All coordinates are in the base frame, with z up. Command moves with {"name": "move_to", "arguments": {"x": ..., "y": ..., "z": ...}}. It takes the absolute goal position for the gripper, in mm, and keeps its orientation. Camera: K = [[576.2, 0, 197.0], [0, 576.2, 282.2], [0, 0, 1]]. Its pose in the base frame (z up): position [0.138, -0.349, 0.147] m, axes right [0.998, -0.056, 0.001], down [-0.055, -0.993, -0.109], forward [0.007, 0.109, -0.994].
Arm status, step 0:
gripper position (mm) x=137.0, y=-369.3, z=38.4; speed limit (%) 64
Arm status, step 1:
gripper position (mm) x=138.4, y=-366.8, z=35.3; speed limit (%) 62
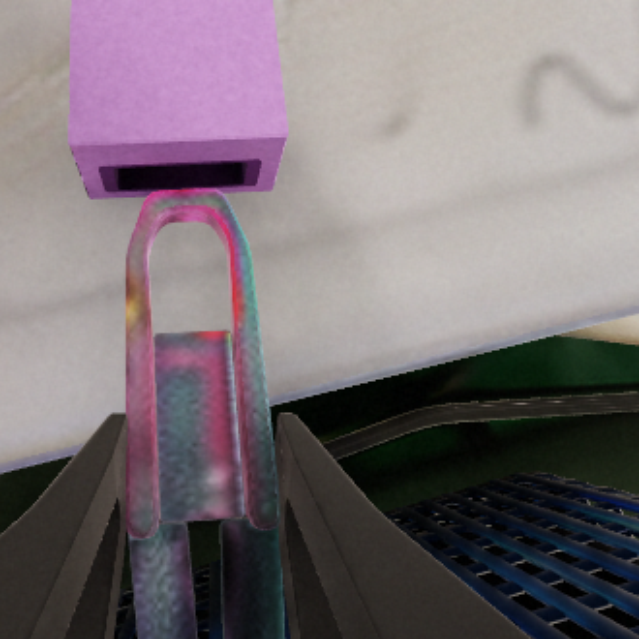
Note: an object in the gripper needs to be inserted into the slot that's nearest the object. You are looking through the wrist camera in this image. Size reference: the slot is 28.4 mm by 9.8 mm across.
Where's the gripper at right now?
x=138.4, y=-366.8, z=35.3
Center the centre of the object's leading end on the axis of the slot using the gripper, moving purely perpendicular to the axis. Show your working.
Now at x=138.4, y=-366.8, z=35.3
Move by x=-0.7, y=0.4, z=1.6
x: 138.4 - 0.7 = 137.7
y: -366.8 + 0.4 = -366.4
z: 35.3 + 1.6 = 36.9
Answer: {"name": "move_to", "arguments": {"x": 137.7, "y": -366.4, "z": 36.9}}
